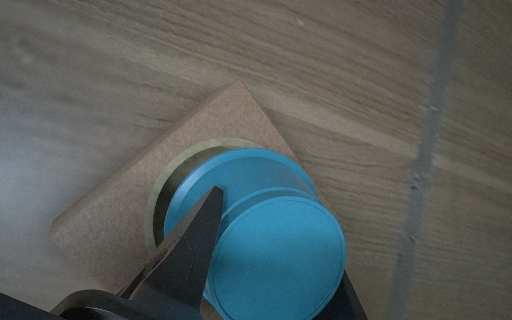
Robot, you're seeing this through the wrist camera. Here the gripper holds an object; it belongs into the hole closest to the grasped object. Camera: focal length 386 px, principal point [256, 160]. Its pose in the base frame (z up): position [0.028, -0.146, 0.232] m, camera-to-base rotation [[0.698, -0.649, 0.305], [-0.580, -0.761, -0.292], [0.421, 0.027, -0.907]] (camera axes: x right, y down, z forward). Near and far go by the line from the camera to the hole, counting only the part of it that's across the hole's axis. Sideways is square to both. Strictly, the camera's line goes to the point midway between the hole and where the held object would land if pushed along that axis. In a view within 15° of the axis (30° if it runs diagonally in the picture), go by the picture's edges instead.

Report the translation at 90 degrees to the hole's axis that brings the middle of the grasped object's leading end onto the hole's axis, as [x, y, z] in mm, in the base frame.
[0.2, -1.4, 0.0]
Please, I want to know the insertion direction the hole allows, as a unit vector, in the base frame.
[0.00, 0.00, -1.00]
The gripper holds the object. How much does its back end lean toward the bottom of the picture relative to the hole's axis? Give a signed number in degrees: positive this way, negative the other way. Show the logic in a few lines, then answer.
Leading end at [246, 227]
30 mm back along its center line: [269, 253]
If it were straight, that would be at [276, 241]
The difference has a component of 14.5 px toward the bottom of the picture
At about 2.57 px/mm, that's 14.5 / 2.57 = 5.6 mm
Its back end leans asin(5.6 / 30) = 11° that way, so its leading end points toward the top of the picture
Answer: 11
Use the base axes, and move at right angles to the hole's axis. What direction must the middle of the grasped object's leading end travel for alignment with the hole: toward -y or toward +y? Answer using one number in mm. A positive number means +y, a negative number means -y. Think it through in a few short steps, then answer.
Move toward the bottom of the picture ≈ 0.3 mm, along [-0.92, -0.39, 0.00]
Move away from the viewer ≈ 1.4 mm, along [0.39, -0.92, 0.00]
y: 0.3 × -0.39 + 1.4 × -0.92 = -1.4 mm
Answer: -1.4
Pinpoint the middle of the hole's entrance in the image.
[228, 219]
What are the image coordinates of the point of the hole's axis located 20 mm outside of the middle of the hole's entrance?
[243, 226]
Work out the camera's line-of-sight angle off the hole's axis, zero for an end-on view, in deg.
23°
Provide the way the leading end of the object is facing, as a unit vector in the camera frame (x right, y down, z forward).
[-0.33, -0.19, 0.92]
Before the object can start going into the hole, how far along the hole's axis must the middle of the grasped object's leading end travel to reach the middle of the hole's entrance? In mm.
26.3 mm
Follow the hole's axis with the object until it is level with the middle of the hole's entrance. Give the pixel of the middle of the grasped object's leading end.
[226, 217]
